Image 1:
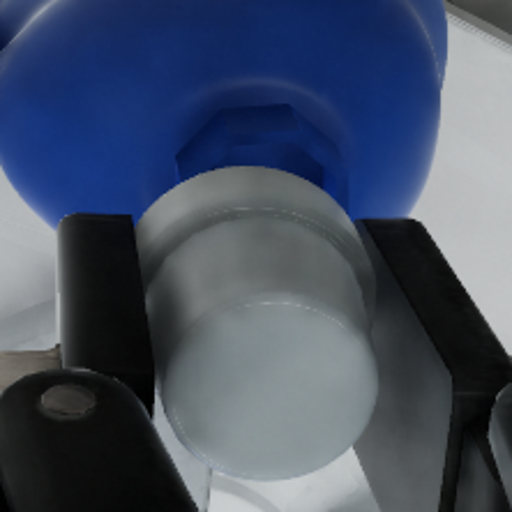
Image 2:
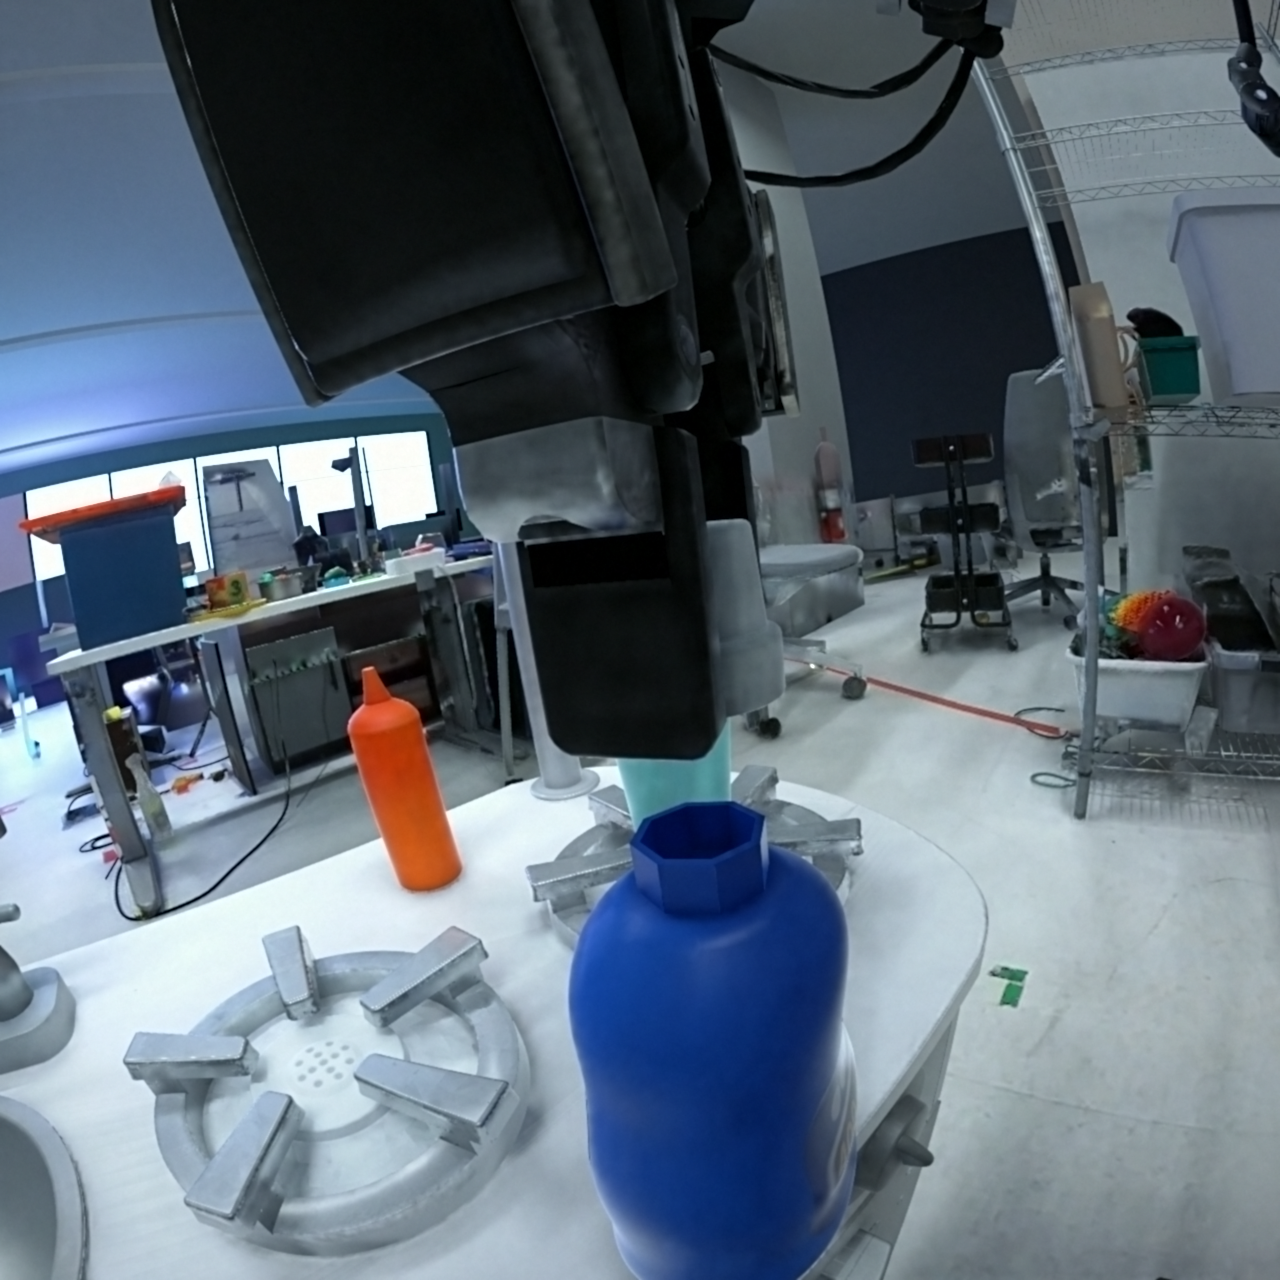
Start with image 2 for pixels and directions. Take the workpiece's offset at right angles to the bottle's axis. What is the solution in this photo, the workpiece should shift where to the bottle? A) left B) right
A
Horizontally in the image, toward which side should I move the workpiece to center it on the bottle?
The left.
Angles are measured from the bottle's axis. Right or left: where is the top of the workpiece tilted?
right
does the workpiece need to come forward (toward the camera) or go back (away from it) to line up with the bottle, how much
forward, 4.9 mm
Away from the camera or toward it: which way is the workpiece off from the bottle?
away
